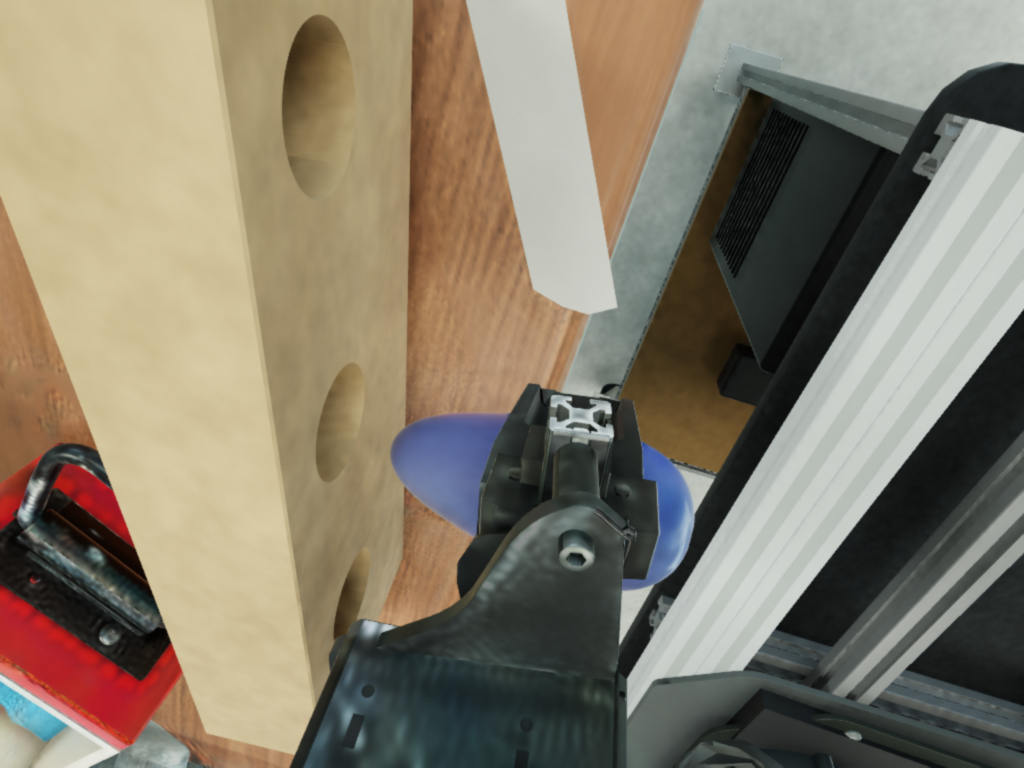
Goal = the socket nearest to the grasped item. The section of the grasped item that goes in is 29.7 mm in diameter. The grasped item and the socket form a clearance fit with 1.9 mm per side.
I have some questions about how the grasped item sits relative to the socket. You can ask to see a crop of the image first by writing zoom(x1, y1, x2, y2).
zoom(280, 80, 840, 640)
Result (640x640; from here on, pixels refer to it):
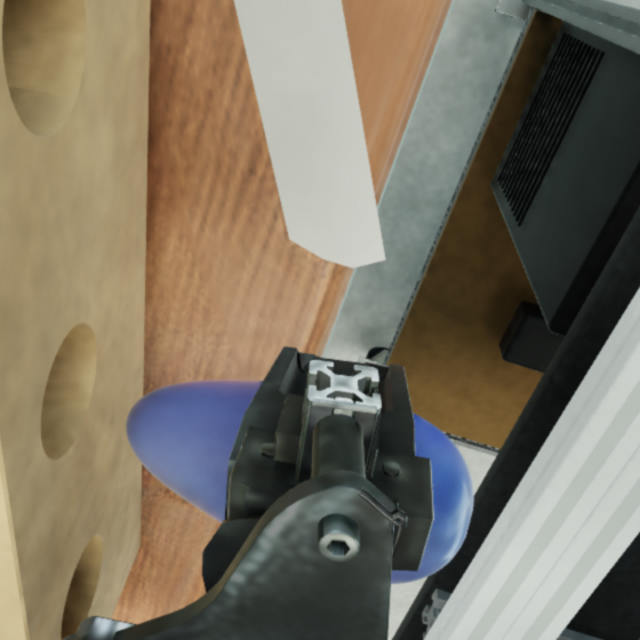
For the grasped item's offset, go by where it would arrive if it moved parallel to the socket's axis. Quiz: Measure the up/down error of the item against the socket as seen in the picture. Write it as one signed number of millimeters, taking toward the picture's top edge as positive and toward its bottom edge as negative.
-3.2 mm
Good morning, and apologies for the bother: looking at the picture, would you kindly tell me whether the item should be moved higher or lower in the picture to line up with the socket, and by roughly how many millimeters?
Higher, by 3.2 mm
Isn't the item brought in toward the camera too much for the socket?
No
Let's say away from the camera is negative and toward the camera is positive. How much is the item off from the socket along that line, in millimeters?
-2.6 mm
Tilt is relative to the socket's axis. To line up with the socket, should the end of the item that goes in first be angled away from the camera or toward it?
toward
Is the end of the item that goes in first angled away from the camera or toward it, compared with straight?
away
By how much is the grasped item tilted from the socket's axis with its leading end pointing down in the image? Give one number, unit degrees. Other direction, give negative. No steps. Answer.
-4.7
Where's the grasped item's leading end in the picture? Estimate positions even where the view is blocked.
[130, 416]
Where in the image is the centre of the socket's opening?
[71, 391]
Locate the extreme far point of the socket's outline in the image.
[91, 395]
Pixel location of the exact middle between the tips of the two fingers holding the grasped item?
[325, 448]
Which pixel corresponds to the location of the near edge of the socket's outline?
[46, 385]
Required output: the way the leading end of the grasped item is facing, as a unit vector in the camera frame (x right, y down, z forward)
[-0.92, -0.23, 0.31]
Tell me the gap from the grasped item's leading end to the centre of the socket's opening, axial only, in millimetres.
14.9
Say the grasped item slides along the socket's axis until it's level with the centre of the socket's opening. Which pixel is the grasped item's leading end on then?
[71, 404]
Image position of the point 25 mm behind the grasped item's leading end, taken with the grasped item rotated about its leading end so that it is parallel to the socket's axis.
[231, 437]
